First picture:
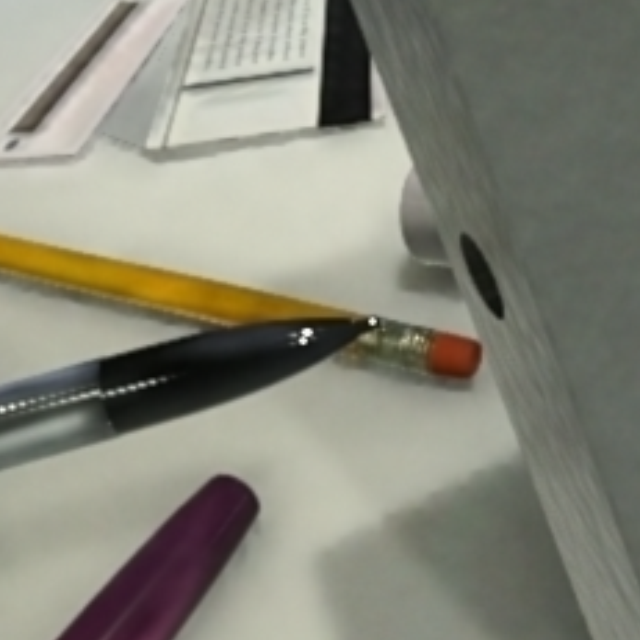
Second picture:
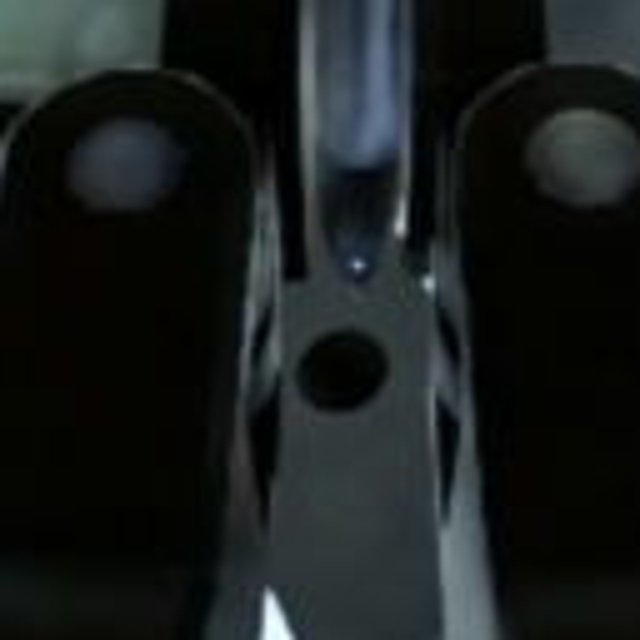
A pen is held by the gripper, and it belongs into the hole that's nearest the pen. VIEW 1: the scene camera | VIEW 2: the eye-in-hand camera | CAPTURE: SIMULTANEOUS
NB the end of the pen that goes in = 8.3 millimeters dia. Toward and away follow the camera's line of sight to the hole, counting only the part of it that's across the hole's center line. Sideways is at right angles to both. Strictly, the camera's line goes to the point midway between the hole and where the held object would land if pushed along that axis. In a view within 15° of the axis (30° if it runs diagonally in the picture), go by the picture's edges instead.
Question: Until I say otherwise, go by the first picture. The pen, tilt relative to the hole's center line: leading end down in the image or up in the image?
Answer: Down
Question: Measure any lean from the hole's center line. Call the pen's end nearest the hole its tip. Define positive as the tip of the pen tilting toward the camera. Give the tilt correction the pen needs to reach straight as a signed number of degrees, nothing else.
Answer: -11.3
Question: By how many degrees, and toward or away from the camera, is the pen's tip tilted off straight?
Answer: 11.3 degrees, toward the camera.
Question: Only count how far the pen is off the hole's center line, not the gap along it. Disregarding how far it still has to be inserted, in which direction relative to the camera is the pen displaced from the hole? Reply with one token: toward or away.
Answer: away
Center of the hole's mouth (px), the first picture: (481, 276)
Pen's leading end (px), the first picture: (380, 322)
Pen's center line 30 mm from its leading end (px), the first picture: (98, 400)
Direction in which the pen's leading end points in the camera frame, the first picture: [0.96, -0.26, 0.04]
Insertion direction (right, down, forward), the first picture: [0.89, -0.38, 0.25]
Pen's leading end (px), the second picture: (358, 289)
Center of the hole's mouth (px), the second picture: (341, 370)
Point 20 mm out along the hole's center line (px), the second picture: (286, 281)
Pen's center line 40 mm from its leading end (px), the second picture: (357, 47)
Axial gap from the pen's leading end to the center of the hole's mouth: 10.5 mm
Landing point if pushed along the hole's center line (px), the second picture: (384, 335)
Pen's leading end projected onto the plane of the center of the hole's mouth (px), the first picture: (470, 281)
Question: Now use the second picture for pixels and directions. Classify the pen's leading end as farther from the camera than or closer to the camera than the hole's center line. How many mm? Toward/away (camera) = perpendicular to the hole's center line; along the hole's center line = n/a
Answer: Farther, 1.2 mm
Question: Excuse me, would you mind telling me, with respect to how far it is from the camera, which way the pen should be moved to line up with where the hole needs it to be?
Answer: Nearer the camera
